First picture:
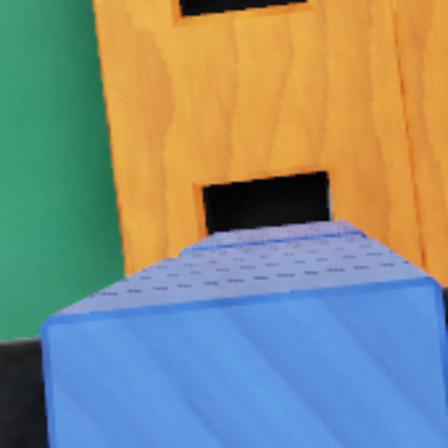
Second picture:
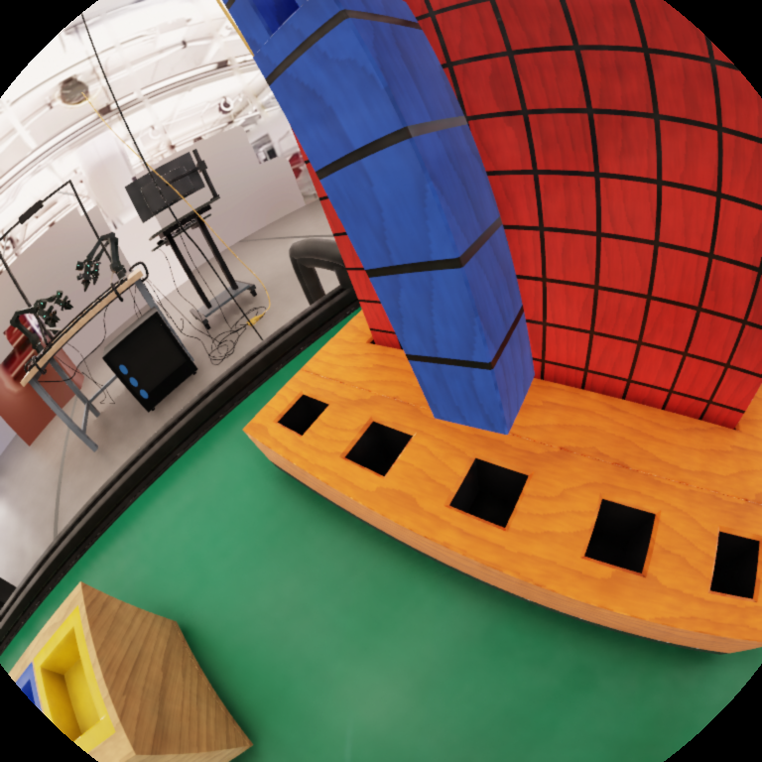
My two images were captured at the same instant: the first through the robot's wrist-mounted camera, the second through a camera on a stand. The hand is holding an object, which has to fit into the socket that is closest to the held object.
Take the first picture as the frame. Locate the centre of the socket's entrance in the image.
(272, 242)
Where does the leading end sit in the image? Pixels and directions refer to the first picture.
(286, 294)
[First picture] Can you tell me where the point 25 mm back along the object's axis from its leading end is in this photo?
(285, 308)
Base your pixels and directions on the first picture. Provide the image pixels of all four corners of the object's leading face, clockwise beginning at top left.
(213, 233), (346, 219), (360, 355), (226, 369)
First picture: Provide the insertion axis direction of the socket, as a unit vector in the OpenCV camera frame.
[-0.04, 0.02, 1.00]
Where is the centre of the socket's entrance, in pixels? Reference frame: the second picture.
(489, 489)
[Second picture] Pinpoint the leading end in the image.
(485, 397)
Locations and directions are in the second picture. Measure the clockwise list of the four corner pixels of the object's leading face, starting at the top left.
(468, 366), (535, 375), (507, 436), (433, 419)
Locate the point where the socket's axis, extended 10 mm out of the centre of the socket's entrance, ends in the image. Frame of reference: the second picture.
(488, 469)
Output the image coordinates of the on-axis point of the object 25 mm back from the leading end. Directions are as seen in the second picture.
(443, 264)
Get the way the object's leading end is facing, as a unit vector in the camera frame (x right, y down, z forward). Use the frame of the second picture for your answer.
[0.40, 0.73, 0.56]
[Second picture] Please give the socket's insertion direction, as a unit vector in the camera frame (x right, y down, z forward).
[0.29, 0.71, 0.64]
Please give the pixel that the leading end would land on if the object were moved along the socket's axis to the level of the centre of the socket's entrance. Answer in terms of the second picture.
(491, 485)
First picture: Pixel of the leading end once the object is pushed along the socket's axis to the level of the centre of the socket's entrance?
(281, 241)
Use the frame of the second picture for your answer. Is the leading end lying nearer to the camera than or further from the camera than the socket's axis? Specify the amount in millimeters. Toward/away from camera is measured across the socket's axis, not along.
further, 1.0 mm
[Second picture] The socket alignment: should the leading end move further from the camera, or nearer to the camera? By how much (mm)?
nearer, 1.0 mm
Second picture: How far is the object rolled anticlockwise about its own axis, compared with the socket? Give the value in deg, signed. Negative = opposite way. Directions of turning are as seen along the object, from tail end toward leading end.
-1
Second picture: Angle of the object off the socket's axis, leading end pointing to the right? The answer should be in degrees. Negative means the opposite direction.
8
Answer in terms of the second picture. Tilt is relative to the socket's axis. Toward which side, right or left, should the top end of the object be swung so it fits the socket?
right
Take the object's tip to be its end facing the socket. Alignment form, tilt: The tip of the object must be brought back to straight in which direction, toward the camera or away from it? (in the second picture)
The tip must be brought back 3° away from the camera.
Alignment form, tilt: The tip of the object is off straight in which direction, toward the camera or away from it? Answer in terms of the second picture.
The tip is off straight by 3° toward the camera.
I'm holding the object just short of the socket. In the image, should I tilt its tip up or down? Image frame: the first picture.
Up
